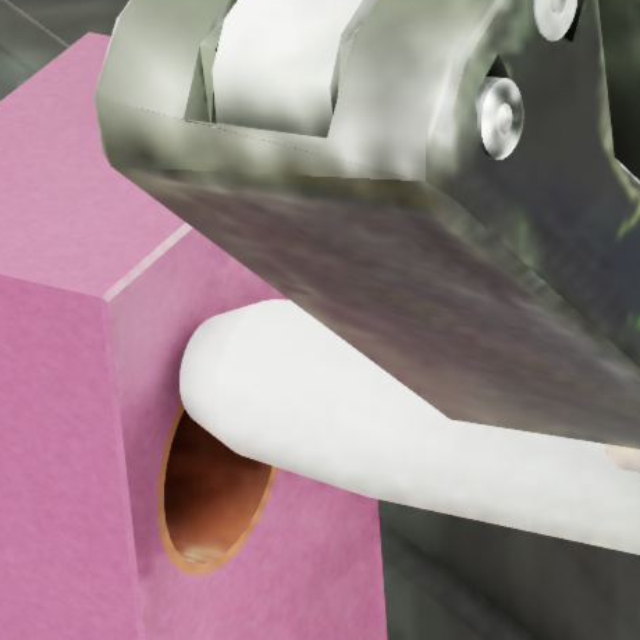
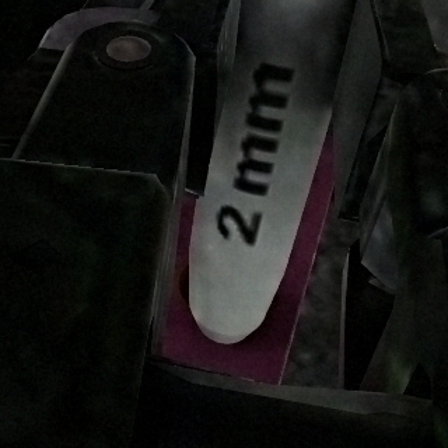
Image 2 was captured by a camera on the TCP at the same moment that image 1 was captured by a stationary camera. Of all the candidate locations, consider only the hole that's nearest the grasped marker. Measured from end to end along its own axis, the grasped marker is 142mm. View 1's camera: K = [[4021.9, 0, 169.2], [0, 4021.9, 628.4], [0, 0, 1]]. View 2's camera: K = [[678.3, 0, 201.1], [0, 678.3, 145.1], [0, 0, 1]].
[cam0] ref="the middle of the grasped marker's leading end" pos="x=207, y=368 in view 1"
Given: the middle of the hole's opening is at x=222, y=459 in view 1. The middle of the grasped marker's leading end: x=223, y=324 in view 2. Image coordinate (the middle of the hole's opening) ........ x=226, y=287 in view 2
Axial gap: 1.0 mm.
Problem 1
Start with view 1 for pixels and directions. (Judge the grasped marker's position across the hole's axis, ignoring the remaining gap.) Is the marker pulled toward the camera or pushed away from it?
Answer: pulled
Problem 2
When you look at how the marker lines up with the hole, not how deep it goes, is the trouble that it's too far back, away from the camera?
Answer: No
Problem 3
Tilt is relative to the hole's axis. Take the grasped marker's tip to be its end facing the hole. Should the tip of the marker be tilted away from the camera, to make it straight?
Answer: No
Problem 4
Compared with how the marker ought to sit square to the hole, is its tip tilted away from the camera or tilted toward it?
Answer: Away from the camera
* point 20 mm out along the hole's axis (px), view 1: x=401, y=503
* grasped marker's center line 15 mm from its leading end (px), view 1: x=340, y=392
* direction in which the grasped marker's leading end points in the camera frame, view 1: [-0.83, -0.18, 0.53]
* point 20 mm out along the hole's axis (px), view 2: x=238, y=216
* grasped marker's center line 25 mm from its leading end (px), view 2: x=240, y=238
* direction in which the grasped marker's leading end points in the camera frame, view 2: [-0.11, 0.80, 0.59]
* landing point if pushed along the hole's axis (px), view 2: x=222, y=328
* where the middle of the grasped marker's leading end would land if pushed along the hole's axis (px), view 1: x=198, y=366
